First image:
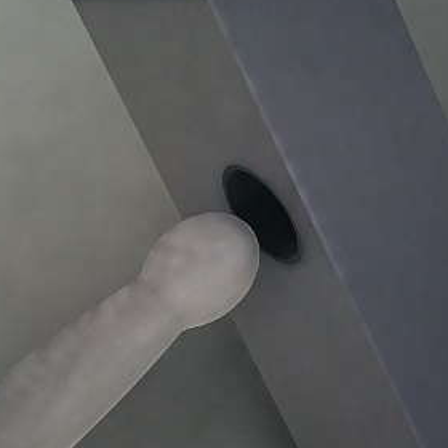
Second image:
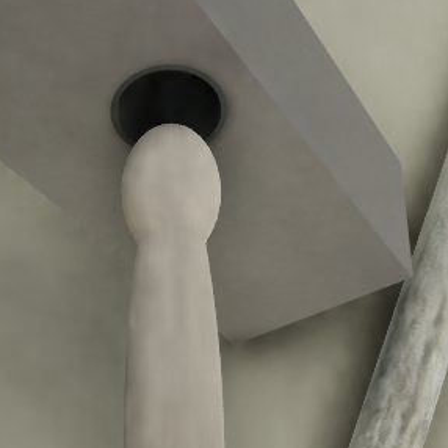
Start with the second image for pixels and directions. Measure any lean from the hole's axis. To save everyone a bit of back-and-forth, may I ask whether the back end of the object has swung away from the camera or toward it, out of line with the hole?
Away
